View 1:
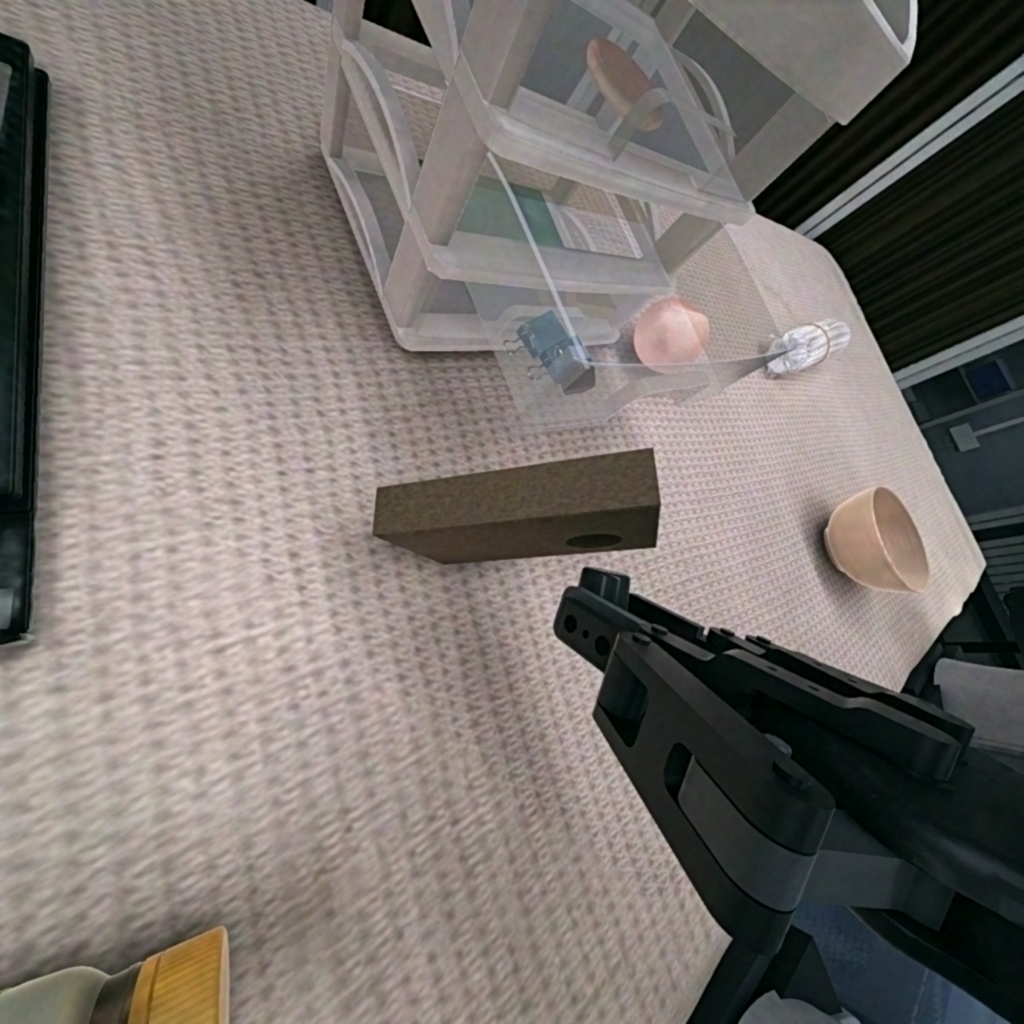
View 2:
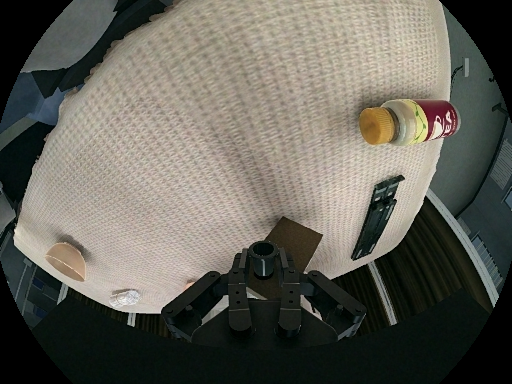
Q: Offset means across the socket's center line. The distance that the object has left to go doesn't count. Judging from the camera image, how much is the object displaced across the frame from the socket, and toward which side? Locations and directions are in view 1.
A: 4 mm toward the right

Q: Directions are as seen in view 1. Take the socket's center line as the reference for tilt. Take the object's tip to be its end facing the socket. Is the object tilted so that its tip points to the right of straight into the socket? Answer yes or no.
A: yes

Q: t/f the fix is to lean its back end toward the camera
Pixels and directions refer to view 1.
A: true

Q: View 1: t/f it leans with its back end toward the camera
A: false

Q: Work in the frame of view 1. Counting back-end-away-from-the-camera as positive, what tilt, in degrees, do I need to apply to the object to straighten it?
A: -14.1 degrees

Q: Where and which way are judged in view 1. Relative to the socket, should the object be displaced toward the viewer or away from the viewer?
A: Away from the viewer

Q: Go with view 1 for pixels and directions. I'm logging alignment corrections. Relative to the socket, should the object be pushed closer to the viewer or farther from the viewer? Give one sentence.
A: It should be pushed farther from the viewer.
